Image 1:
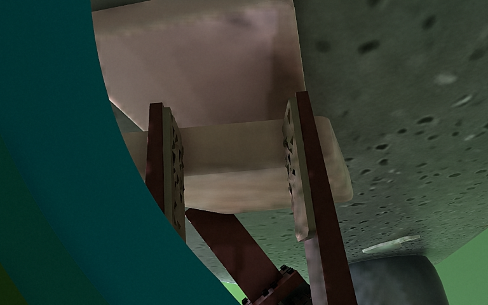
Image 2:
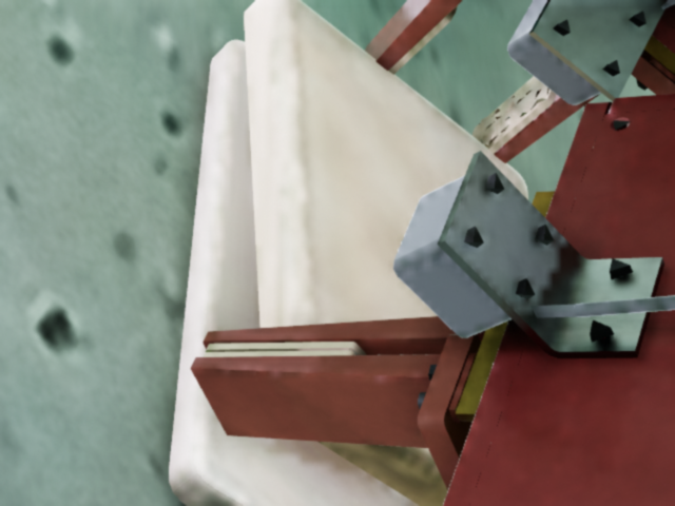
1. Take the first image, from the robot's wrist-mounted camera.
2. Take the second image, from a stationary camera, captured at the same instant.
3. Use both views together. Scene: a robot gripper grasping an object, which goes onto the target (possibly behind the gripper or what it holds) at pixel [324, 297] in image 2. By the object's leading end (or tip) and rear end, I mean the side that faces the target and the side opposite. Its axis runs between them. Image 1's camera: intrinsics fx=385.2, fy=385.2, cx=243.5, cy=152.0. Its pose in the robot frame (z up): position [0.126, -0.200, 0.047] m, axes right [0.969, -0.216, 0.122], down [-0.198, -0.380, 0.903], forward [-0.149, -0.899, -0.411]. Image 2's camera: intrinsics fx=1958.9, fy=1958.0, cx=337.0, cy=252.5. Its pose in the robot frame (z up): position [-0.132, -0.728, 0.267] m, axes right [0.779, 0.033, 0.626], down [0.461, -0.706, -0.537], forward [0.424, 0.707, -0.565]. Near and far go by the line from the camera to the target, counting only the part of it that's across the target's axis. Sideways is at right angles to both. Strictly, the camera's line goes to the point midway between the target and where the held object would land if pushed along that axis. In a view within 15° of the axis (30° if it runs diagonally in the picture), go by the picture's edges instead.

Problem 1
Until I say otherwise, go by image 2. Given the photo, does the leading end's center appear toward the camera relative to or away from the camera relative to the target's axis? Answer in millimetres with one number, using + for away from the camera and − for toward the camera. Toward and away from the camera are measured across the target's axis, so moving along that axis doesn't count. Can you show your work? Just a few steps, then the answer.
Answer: Image 2: leading end at (374, 273), target at (324, 297)
Image 1: leading end at (245, 163), target at (232, 134)
Let g be the gap along the axis, d the offset away from image 2's camera, and s the offset downward in image 2
s ≈ 3.8 mm
In image 2 it looks 14.2 mm out along the axis: 0.81 g + 0.58 d = 14.2
In image 1 it looks 14.1 mm out along the axis: 0.89 g - 0.42 d + 0.16 s = 14.1
Solving: g = 16.1 mm, d = 2.0 mm
=> 2.0

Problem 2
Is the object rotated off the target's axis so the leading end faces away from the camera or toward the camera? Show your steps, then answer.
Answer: Leading end at (374, 273)
10 mm back along its center line: (397, 256)
If it were straight, that would be at (399, 253)
The difference has a component of 2.9 px toward the camera
At about 2.09 px/mm, that's 2.9 / 2.09 = 1.4 mm
Its rear end leans asin(1.4 / 10) = 8° that way, so its leading end points away from the camera
=> away

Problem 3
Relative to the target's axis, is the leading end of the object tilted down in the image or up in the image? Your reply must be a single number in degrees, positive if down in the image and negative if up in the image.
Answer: -1
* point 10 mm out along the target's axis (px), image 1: (234, 153)
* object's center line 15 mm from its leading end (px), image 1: (248, 195)
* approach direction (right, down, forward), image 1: [-0.12, -0.90, 0.41]
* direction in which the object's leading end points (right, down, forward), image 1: [-0.09, -0.95, 0.28]
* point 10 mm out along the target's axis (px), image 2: (347, 277)
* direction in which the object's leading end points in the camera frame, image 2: [-0.57, 0.47, 0.68]
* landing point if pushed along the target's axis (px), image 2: (336, 305)
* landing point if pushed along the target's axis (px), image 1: (241, 133)

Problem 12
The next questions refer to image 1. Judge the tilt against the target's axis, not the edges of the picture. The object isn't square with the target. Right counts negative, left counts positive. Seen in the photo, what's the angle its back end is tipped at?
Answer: 2°

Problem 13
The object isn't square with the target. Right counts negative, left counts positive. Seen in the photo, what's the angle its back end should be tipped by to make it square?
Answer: -2°
